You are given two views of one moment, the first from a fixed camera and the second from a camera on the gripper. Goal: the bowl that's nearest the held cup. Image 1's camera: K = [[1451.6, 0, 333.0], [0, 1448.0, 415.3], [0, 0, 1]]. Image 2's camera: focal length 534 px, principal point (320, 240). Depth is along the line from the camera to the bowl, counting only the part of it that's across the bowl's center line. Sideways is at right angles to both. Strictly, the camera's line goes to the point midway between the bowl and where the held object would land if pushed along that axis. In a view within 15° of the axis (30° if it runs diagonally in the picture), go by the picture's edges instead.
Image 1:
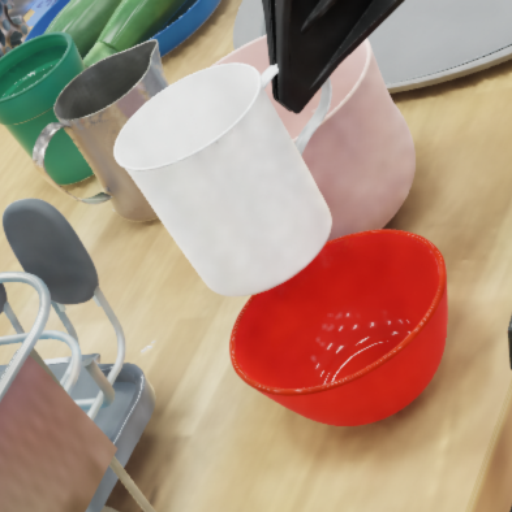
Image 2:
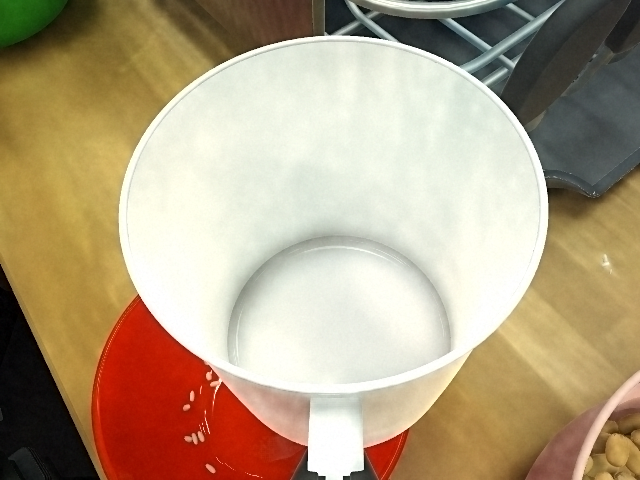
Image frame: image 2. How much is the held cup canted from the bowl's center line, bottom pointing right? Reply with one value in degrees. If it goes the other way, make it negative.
-1

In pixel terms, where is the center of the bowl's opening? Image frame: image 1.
(335, 307)

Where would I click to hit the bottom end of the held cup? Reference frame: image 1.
(269, 250)

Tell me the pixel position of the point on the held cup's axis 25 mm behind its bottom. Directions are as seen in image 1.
(245, 210)

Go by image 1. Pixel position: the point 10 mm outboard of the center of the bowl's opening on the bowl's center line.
(326, 292)

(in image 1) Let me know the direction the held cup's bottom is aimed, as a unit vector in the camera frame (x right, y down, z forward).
[0.43, 0.67, 0.60]

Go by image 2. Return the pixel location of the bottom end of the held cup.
(338, 334)

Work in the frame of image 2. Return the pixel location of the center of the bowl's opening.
(252, 378)

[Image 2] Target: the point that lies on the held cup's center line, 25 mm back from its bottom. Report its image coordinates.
(336, 302)

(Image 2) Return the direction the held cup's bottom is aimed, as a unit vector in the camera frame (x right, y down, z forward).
[0.05, 0.49, 0.87]

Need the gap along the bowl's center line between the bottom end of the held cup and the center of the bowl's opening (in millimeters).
27.4

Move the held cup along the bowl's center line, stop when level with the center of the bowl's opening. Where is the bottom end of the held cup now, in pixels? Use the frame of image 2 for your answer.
(340, 360)

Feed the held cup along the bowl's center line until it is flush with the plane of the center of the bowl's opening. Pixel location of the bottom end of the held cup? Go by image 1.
(295, 292)

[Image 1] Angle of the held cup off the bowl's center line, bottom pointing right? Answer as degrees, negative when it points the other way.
0
